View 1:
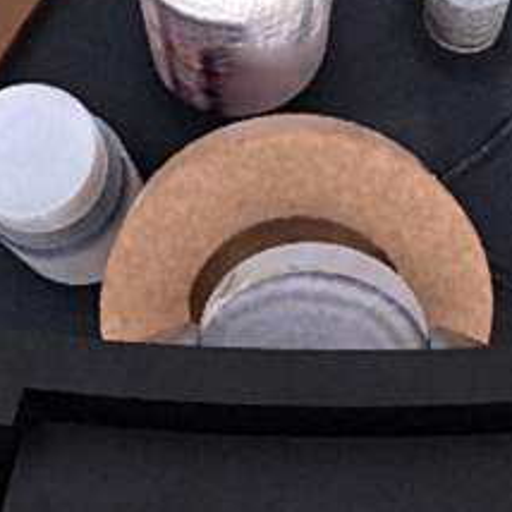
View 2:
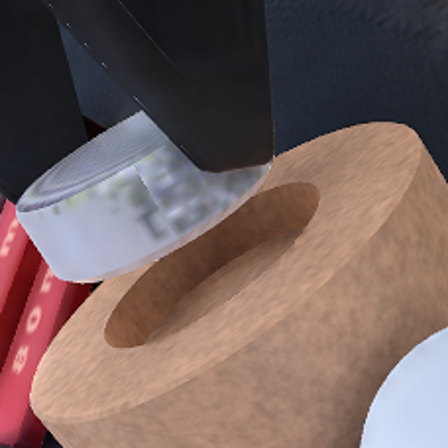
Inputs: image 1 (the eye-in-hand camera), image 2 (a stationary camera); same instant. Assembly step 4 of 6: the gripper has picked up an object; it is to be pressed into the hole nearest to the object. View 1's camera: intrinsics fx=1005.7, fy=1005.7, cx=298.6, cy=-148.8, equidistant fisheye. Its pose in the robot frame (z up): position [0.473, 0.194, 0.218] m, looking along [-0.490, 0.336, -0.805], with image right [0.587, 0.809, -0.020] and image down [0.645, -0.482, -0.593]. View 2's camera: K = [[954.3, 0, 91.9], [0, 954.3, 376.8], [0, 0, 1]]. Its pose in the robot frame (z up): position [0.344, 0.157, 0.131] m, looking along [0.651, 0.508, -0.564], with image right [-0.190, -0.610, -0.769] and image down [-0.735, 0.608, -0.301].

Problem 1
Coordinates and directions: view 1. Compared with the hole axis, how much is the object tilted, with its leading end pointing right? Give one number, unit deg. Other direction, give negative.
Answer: +6

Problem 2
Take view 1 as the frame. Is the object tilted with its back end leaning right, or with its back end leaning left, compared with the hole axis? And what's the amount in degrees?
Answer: Left, 6 degrees
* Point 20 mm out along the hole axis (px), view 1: (305, 365)
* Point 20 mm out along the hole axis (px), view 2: (127, 155)
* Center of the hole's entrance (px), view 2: (206, 263)
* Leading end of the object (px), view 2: (165, 219)
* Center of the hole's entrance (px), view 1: (298, 321)

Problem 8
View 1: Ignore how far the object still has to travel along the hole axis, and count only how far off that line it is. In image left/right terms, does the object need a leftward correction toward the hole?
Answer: Yes

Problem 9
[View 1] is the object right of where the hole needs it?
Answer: yes
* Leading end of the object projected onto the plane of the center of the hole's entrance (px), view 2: (198, 264)
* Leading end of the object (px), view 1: (313, 340)
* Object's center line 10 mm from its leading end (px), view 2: (133, 161)
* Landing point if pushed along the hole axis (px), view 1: (310, 322)

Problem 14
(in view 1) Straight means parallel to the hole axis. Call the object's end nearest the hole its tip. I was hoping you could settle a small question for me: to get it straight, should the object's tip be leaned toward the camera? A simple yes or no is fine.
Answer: No

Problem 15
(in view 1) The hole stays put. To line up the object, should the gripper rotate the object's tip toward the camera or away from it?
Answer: Rotate the tip 4° away from the camera.
